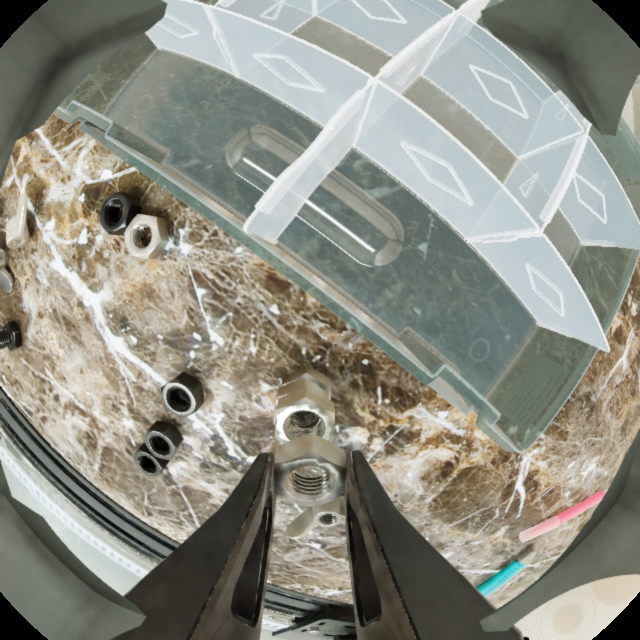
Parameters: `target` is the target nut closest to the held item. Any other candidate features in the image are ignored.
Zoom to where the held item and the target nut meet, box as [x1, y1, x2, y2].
[240, 340, 400, 500]
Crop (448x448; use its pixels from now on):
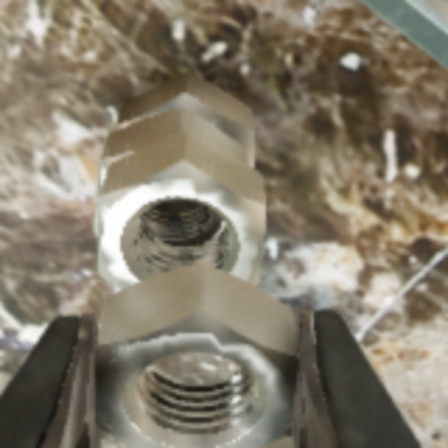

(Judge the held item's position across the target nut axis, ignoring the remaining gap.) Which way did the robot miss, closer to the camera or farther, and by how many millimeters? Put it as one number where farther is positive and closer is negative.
+5.8 mm

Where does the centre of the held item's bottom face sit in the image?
(195, 339)

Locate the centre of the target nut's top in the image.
(179, 247)

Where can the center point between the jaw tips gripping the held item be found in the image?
(195, 356)

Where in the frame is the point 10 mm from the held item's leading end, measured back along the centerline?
(194, 389)

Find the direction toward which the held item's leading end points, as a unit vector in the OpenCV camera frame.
[-0.02, -0.20, 0.98]

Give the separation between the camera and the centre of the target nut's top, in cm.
11.8 cm

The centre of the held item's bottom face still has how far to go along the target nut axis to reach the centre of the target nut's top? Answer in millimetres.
13.8 mm

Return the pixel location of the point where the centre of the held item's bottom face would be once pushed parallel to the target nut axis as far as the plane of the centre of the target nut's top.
(197, 281)

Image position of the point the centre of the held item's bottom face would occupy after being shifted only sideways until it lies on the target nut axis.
(175, 303)

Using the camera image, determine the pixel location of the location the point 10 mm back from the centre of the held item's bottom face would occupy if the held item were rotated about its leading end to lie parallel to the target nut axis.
(193, 389)

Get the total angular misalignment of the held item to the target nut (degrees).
1°
